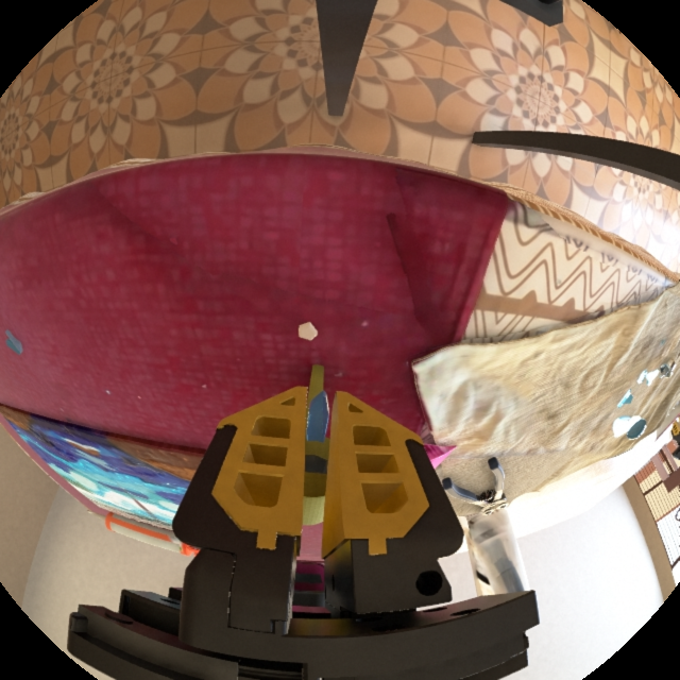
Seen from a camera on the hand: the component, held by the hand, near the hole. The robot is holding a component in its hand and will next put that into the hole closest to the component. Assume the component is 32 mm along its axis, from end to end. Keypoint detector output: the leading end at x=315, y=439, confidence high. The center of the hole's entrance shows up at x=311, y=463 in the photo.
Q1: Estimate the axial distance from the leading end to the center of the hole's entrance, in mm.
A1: 6.7 mm
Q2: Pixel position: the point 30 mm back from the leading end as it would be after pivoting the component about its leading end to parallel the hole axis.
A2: x=322, y=395
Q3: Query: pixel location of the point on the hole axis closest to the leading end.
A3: x=312, y=456
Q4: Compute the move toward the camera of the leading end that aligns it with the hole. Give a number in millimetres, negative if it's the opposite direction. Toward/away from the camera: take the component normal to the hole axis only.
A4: 9.3
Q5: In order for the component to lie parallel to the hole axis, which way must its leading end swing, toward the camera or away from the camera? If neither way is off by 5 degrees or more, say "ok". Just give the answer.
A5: ok
